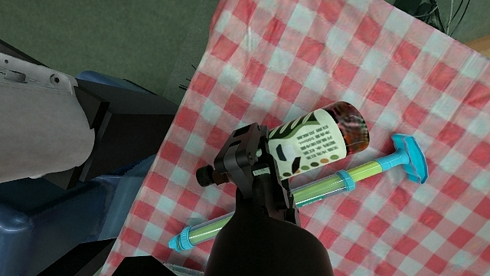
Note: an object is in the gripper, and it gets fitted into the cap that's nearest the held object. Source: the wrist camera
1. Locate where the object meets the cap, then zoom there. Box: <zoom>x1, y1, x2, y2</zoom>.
<zoom>170, 120, 270, 220</zoom>
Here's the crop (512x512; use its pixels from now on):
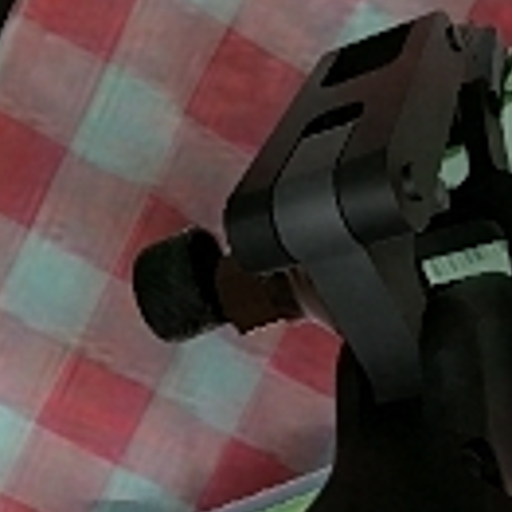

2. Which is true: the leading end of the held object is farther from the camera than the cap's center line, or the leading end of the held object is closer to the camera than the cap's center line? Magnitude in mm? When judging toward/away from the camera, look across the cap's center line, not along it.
Hard to tell from this view: somewhere between 6.0 mm closer and 6.0 mm farther. I'd look again from closer, or from another side.

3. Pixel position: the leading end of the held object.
[236, 295]

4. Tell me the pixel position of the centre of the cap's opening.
[212, 273]

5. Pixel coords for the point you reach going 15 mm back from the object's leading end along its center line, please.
[283, 276]

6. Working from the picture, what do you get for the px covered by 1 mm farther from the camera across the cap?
1.5

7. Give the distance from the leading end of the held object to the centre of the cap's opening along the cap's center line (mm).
3.2 mm

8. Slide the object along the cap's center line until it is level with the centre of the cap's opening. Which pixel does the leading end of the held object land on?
[226, 299]
